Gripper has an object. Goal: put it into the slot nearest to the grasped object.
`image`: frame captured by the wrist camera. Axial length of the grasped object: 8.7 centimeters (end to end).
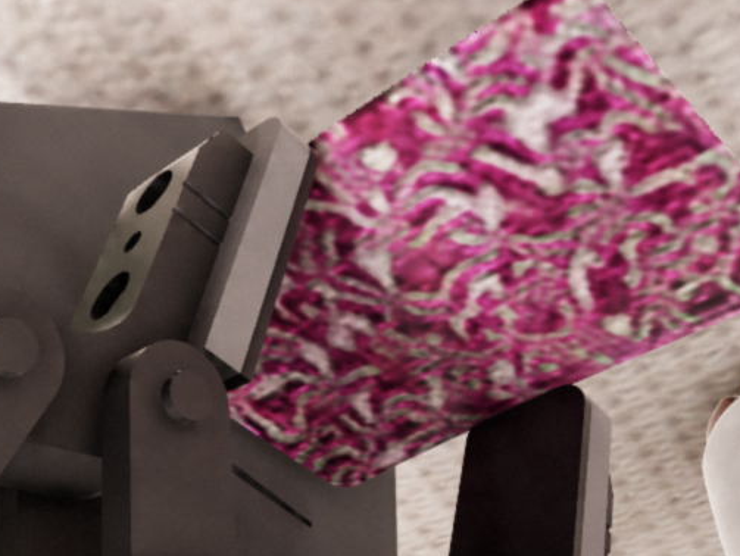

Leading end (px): [219, 407]
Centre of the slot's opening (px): [191, 437]
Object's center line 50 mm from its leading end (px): [467, 274]
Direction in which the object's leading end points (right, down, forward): [-0.71, 0.42, 0.57]
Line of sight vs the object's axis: 49 degrees
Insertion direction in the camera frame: [-0.76, 0.46, 0.45]
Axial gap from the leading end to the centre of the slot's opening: 3 mm
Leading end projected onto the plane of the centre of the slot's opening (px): [206, 415]
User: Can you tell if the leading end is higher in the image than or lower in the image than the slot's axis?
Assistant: Higher
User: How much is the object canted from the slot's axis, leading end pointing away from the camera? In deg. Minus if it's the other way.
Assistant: 8
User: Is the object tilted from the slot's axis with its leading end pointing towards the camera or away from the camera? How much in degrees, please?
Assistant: Away, 8 degrees
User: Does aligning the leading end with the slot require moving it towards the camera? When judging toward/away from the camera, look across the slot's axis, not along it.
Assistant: Yes
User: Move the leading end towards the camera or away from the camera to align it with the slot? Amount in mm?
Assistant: Towards, 6 mm
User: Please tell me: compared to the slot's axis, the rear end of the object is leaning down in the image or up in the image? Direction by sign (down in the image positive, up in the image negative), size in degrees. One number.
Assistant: 1
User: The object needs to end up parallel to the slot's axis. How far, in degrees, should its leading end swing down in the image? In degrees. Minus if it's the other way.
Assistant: 1
